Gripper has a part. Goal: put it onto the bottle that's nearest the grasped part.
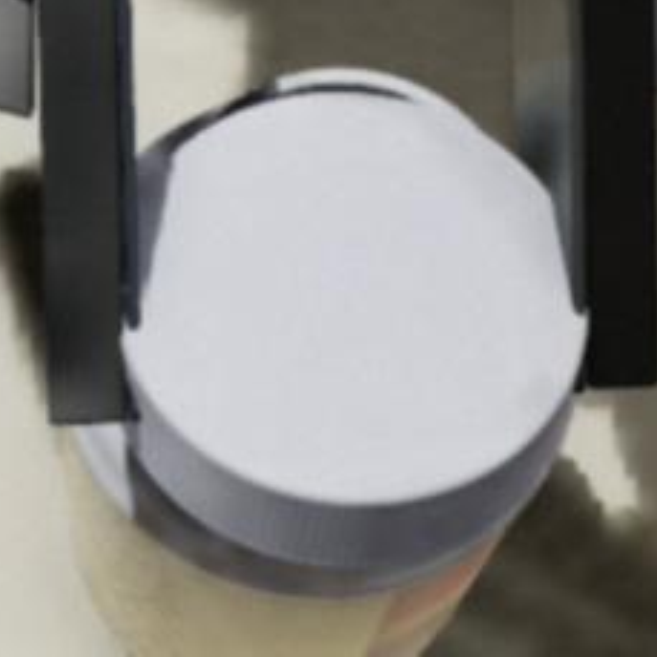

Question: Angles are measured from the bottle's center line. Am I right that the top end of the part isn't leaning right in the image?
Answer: Yes
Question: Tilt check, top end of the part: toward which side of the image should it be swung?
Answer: Right
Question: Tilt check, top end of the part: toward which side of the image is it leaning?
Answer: Left
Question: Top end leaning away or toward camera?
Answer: away
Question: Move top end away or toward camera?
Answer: toward
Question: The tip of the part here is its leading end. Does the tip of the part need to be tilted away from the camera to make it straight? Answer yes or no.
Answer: yes
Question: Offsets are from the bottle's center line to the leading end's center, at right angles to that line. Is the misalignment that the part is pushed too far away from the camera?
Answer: No
